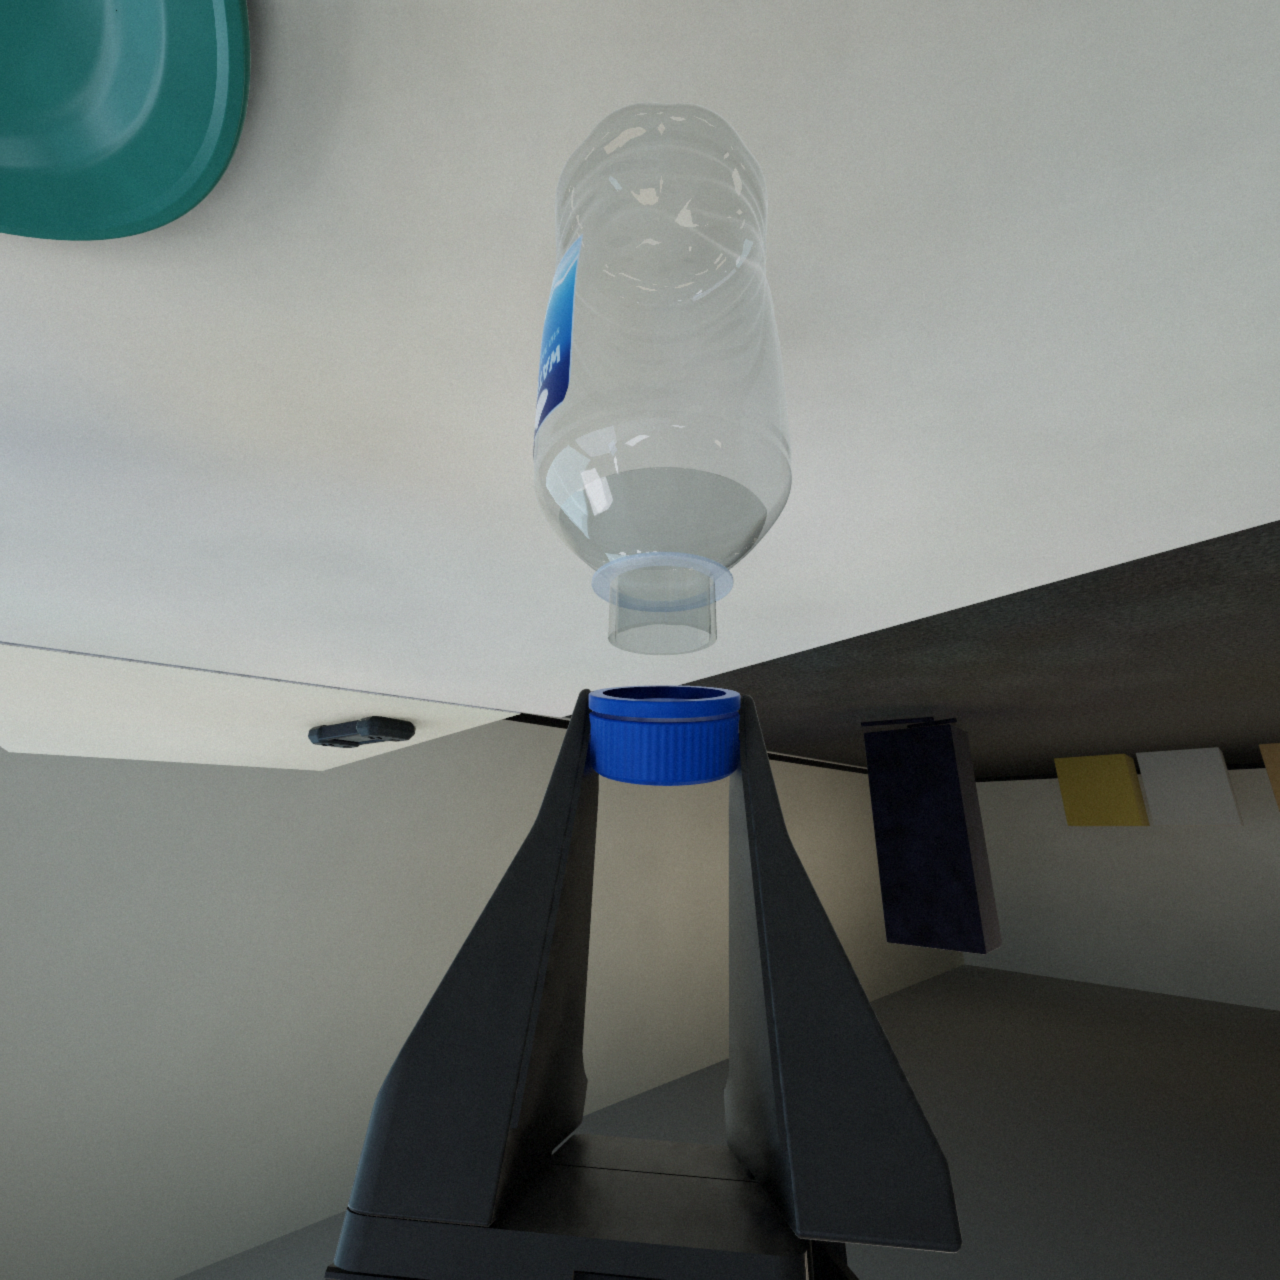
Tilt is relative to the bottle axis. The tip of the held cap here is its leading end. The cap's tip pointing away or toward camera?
toward

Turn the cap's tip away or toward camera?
away

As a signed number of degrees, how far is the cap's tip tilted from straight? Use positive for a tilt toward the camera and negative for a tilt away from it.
+19.2°

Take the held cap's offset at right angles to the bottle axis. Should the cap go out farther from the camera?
Yes

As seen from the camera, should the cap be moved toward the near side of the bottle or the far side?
far
